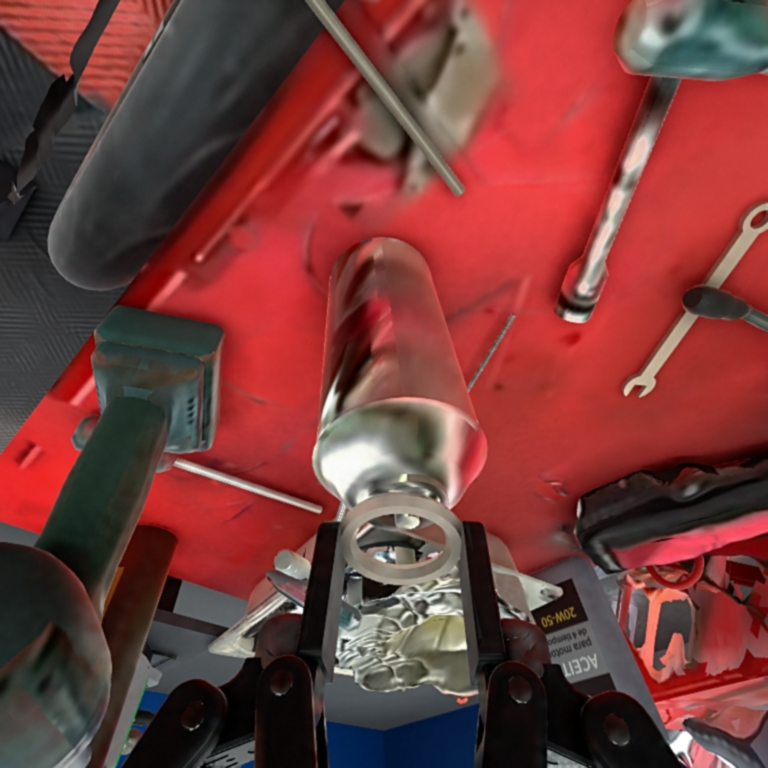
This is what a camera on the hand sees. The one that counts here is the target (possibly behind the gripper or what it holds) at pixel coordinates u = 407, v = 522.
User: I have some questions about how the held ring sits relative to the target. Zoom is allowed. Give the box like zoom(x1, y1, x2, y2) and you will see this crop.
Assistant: zoom(310, 460, 500, 650)
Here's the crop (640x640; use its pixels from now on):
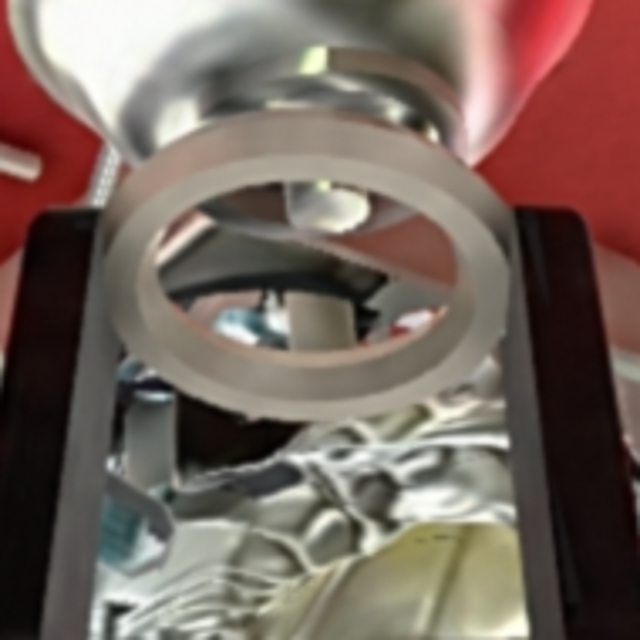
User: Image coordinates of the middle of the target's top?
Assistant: [328, 212]
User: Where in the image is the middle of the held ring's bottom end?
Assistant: [306, 249]
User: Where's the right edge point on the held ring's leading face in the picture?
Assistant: [515, 243]
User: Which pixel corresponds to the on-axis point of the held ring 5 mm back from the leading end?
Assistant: [306, 293]
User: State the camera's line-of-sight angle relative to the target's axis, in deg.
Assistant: 59
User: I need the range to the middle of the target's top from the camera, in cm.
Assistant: 14.7 cm
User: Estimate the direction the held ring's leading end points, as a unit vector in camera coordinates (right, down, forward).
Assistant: [0.05, -0.52, 0.85]
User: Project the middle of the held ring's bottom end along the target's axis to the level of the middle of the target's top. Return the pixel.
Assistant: [303, 215]
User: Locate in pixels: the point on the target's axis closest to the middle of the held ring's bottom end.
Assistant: [331, 245]
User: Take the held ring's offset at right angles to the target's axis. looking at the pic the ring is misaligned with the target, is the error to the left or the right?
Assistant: to the left
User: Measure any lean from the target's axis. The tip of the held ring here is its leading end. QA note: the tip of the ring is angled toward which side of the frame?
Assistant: Right
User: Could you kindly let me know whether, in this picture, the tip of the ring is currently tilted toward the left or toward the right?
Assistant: The tip is tilted toward the right.
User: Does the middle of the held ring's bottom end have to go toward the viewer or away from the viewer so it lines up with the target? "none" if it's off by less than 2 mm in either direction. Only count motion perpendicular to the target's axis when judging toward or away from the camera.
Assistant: none
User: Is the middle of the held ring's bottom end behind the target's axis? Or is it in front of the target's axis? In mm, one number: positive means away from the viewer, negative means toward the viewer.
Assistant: 0.2
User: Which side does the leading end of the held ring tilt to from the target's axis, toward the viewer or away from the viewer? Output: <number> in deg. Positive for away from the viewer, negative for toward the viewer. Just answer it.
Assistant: 9
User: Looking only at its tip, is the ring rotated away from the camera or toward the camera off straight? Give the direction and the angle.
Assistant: Away from the camera, 9°
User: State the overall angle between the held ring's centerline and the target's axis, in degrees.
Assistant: 11
